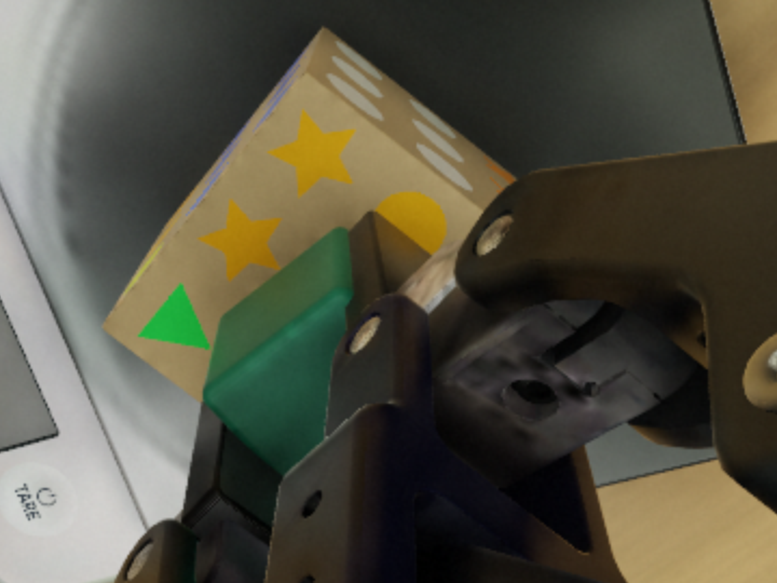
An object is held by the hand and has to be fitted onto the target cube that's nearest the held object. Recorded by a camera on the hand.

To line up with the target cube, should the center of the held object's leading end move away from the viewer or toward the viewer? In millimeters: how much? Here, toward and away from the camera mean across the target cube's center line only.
0.1 mm away
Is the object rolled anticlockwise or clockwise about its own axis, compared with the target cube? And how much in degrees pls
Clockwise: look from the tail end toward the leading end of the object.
11.2° clockwise
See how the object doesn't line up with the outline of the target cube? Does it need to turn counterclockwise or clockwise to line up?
counterclockwise
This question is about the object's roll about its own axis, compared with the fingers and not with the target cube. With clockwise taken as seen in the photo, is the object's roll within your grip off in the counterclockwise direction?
No
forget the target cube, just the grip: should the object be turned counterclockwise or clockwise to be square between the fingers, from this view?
counterclockwise
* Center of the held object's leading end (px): (331, 327)
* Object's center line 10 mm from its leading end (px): (331, 358)
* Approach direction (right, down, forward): [0.13, -0.27, 0.95]
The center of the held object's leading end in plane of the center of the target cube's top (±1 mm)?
No
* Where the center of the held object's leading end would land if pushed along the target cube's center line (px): (333, 310)
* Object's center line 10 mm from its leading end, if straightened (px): (328, 355)
